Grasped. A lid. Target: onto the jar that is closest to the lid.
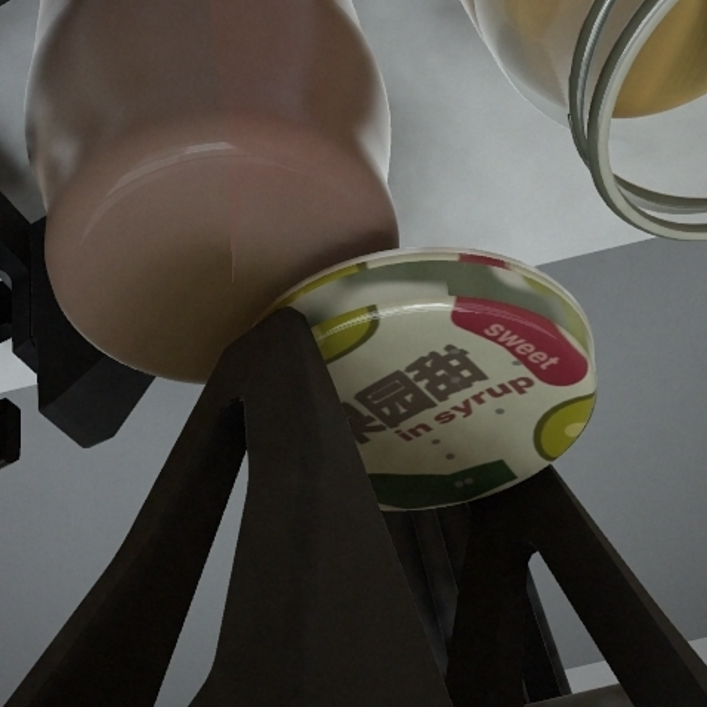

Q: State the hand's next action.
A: Tilt the lid's back end 7° right, pivoting on its leading end. Move the lid 24.8 mm left and 21.5 mm toward the camera. Then push it straight on.
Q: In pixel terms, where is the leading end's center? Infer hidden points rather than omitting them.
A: (414, 375)
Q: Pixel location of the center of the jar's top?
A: (232, 283)
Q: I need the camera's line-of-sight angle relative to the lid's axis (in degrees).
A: 52°
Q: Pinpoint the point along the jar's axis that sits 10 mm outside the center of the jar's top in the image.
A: (238, 331)
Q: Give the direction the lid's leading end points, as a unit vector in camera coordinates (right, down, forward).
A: [-0.08, -0.76, 0.64]
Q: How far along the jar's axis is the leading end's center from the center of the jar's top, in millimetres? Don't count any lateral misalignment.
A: 7.6 mm
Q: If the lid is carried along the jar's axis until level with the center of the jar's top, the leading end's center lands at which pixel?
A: (404, 342)
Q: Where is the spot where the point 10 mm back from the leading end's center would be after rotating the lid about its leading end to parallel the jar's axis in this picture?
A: (428, 423)
